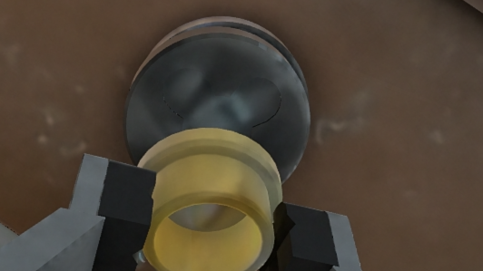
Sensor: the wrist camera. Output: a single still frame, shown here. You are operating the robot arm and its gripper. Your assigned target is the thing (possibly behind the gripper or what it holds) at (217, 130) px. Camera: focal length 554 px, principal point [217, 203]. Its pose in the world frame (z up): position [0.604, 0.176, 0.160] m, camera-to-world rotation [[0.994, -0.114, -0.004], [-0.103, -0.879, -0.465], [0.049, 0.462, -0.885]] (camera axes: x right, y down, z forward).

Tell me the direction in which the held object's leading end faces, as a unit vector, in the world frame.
[0.04, 0.21, -0.98]
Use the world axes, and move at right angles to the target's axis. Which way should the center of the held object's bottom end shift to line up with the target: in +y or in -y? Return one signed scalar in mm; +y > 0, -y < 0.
5.1
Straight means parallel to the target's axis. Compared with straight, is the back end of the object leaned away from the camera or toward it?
Away from the camera
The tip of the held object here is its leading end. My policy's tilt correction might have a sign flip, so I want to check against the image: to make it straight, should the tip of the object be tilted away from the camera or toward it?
The tip should be tilted away from the camera.
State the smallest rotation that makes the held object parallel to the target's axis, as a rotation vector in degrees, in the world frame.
[-12, 2, 0]
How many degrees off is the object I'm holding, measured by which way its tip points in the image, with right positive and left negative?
2°
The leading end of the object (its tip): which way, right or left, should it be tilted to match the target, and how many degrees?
Left, 2°
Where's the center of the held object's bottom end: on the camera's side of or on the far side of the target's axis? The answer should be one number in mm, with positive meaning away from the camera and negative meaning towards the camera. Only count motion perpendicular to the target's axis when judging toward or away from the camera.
5.2
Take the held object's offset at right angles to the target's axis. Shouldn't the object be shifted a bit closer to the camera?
Yes
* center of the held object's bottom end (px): [206, 190]
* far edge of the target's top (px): [225, 212]
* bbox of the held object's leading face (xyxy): [132, 128, 280, 243]
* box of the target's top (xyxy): [122, 33, 310, 212]
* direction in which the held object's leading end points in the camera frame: [-0.03, -0.64, 0.77]
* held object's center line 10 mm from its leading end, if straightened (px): [208, 211]
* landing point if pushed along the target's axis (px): [203, 149]
